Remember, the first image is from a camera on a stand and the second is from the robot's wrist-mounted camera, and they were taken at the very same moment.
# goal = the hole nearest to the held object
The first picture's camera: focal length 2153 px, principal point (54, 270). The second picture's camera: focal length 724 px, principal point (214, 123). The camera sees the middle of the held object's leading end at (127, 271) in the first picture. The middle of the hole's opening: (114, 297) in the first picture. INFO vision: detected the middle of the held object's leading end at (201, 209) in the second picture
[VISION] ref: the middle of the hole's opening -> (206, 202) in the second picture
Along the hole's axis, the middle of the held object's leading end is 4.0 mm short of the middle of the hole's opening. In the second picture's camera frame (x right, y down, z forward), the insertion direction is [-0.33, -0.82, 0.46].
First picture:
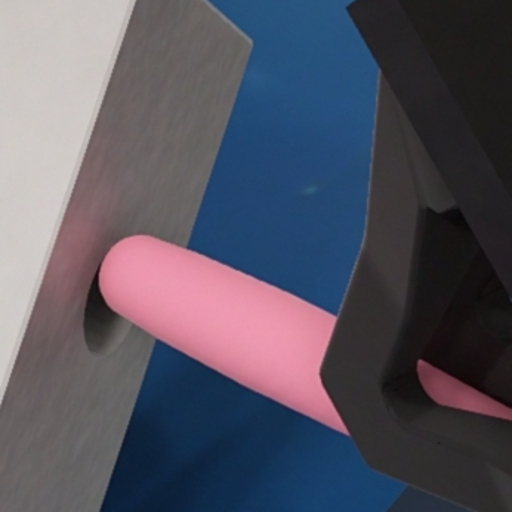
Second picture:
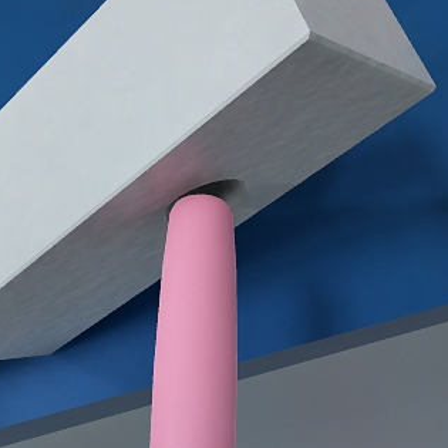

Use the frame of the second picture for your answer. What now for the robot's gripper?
Swing the held object's back end 19° to the right and 12° further from the camera, pivoting on its leading end. Shift the held object 8 mm further from the camera. Then slide it straight in.
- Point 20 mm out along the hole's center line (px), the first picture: (237, 334)
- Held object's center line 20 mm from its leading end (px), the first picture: (219, 316)
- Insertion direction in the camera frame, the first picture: [-0.85, -0.25, 0.46]
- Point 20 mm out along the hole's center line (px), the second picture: (241, 295)
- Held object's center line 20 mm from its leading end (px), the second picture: (197, 310)
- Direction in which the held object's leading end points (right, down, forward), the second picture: [0.02, -0.79, 0.61]
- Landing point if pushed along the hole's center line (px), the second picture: (194, 190)
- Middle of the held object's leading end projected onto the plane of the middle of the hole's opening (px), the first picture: (103, 264)
